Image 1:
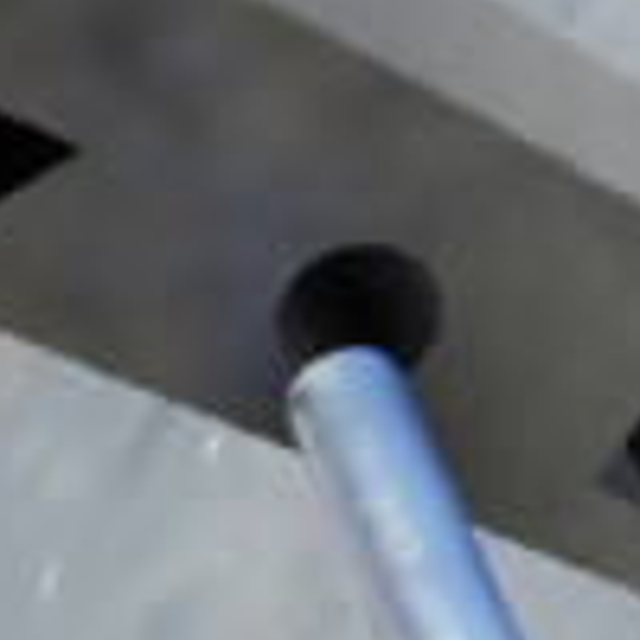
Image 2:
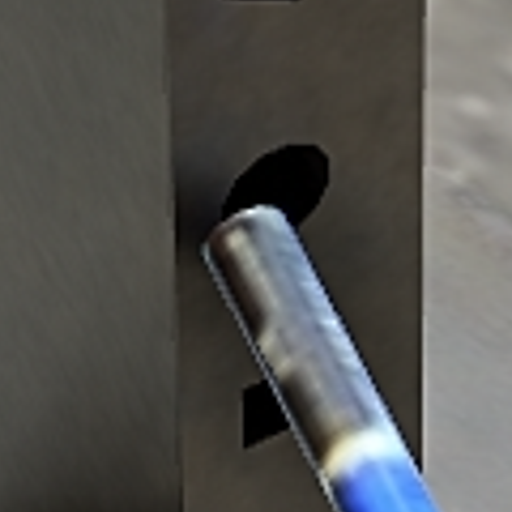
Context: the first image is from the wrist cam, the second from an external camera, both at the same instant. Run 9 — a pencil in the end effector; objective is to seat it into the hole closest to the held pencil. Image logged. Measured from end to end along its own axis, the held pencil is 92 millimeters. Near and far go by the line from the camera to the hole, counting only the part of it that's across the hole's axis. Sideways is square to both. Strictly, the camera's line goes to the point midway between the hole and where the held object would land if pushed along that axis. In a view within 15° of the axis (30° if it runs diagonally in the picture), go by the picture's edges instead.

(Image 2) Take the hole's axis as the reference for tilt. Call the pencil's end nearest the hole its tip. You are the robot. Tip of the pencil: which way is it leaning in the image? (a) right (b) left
a

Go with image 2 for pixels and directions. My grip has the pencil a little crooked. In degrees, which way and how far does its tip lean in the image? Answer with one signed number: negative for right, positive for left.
-12.8°

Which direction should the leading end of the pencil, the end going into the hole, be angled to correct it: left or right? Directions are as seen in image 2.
left

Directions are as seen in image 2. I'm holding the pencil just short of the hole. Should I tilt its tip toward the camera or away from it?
Away from the camera.

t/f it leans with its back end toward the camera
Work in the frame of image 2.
false

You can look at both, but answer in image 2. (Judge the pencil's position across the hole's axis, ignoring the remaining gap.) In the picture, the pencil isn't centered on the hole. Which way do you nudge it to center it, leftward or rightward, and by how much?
Rightward, 5 mm

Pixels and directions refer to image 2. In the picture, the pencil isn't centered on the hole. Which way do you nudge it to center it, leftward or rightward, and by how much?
Rightward, 5 mm

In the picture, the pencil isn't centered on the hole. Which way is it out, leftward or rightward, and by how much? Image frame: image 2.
Leftward, 5 mm
